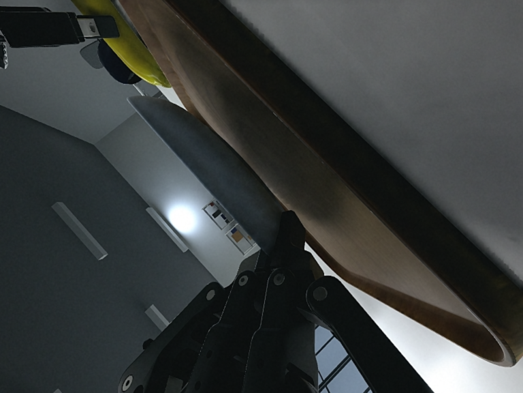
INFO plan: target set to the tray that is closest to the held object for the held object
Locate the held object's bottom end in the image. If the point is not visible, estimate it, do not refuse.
[244, 178]
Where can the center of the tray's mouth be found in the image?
[256, 167]
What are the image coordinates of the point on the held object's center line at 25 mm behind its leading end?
[223, 196]
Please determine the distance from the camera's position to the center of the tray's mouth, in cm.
19.9 cm
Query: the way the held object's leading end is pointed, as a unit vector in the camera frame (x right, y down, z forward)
[0.73, -0.67, 0.14]
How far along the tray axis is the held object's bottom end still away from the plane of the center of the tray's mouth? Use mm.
14 mm
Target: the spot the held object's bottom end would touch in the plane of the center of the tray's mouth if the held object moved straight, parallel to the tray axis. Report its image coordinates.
[256, 168]
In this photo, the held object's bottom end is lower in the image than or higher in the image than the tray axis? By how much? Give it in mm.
0 mm
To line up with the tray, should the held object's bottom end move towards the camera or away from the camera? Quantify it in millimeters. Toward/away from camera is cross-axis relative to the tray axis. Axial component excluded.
Can't tell exactly from this view: probably between 8 mm towards and 13 mm away. A closer look or another angle would help.
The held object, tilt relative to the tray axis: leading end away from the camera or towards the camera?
away
